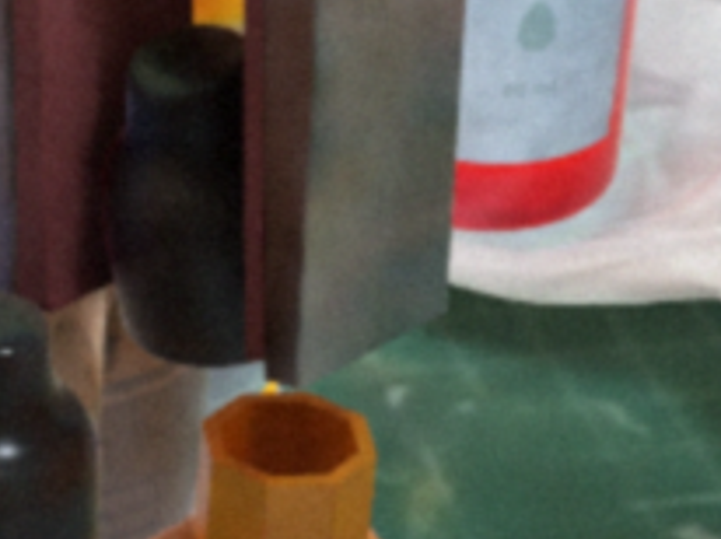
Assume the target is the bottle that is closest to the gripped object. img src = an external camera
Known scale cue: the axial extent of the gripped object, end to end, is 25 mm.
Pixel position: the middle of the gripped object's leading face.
[236, 301]
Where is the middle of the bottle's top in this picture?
[288, 438]
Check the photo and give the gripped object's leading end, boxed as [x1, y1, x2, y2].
[122, 234, 351, 371]
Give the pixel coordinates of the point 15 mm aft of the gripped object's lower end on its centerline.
[206, 153]
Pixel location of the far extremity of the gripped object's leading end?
[240, 235]
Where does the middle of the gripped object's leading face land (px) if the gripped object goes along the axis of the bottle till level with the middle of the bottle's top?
[227, 413]
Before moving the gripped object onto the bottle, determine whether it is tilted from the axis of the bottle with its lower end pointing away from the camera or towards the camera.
Away
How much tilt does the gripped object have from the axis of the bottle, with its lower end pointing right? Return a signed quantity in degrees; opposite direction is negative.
13.2
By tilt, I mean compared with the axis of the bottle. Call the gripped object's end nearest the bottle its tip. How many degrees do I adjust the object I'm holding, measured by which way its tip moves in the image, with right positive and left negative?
-13.2°
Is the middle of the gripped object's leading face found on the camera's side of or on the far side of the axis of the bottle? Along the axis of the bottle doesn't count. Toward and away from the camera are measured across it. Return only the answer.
Far side
